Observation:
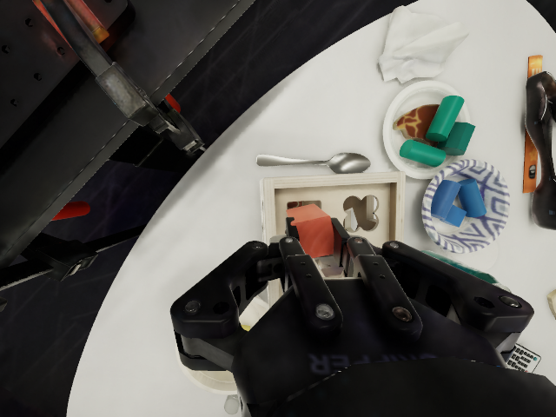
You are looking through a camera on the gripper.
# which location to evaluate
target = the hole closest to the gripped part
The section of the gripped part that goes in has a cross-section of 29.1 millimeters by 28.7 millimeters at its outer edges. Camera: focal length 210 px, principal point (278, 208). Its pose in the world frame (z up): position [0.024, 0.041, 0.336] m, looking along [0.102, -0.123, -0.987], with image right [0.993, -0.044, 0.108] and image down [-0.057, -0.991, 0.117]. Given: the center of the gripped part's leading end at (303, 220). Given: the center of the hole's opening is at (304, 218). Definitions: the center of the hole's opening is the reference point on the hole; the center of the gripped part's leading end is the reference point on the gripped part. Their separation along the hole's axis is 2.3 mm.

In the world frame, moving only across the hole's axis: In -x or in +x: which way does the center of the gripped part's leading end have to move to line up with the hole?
+x
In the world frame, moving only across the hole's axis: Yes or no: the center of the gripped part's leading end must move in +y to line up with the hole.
yes
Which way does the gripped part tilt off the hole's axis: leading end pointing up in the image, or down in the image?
up
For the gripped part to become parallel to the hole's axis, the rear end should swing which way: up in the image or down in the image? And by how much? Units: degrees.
3 degrees up
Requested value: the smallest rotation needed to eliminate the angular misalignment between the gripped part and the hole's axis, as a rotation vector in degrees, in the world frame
[-2, 5, 0]
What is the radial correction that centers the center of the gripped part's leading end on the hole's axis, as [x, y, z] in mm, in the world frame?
[2.0, 1.7, 0.0]
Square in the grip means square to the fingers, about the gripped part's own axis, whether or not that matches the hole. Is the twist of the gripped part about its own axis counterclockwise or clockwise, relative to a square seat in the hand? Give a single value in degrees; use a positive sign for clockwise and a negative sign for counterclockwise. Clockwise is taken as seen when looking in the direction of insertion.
-13
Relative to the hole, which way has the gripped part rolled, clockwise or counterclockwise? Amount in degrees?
11 degrees counterclockwise
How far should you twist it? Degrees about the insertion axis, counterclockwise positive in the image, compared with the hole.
-11
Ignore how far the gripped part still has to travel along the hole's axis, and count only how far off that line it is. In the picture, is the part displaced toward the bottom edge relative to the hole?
Yes
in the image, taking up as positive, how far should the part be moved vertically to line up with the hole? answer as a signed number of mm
+2 mm
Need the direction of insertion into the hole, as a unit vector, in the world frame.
[0.00, 0.00, -1.00]
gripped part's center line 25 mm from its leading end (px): (306, 226)
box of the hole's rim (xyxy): [286, 200, 321, 236]
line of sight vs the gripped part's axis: 15 degrees
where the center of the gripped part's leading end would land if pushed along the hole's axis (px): (302, 219)
